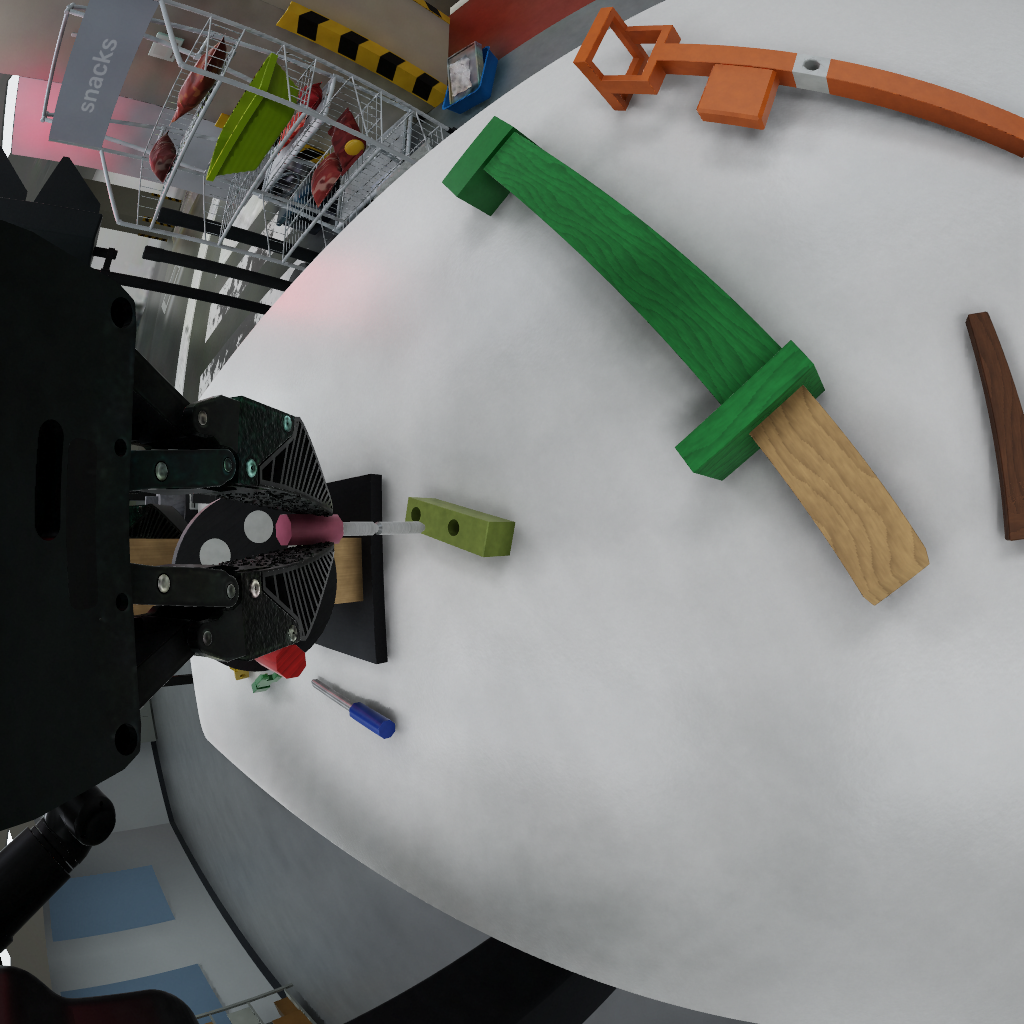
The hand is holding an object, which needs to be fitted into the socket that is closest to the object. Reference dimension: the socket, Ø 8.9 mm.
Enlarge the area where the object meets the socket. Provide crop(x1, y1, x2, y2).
crop(360, 470, 500, 610)
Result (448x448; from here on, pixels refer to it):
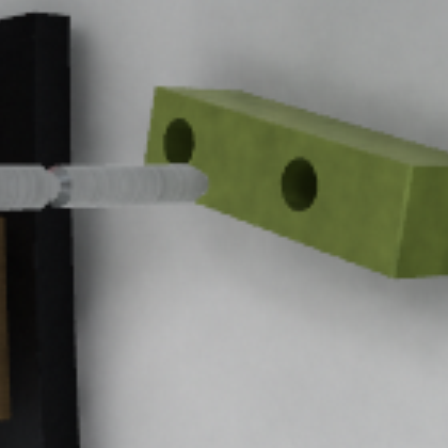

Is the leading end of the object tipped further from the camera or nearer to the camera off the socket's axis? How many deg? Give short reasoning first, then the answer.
Leading end at (202, 183)
30 mm back along its center line: (60, 186)
If it were straight, that would be at (41, 183)
The difference has a component of 17.3 px nearer to the camera
At about 3.85 px/mm, that's 17.3 / 3.85 = 4.5 mm
Its back end leans asin(4.5 / 30) = 9° that way, so its leading end points further from the camera
Answer: Further, 9°

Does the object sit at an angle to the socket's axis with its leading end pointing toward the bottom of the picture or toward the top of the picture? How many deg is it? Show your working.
Leading end at (202, 183)
30 mm back along its center line: (60, 186)
If it were straight, that would be at (41, 183)
The difference has a component of 3.0 px toward the bottom of the picture
At about 7.04 px/mm, that's 3.0 / 7.04 = 0.4 mm
Its back end leans asin(0.4 / 30) = 1° that way, so its leading end points toward the top of the picture
Answer: Up, 1°

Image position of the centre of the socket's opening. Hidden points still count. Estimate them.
(299, 184)

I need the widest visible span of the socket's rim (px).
54 px

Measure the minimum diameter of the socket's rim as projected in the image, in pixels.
36 px

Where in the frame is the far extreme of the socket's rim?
(281, 184)

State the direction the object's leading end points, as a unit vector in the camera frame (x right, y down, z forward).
[0.53, 0.01, 0.85]

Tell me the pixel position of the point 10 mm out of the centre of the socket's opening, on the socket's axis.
(253, 184)

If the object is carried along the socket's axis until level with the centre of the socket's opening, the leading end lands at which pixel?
(298, 183)

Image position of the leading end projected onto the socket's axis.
(202, 184)

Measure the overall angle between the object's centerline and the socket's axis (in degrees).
9°
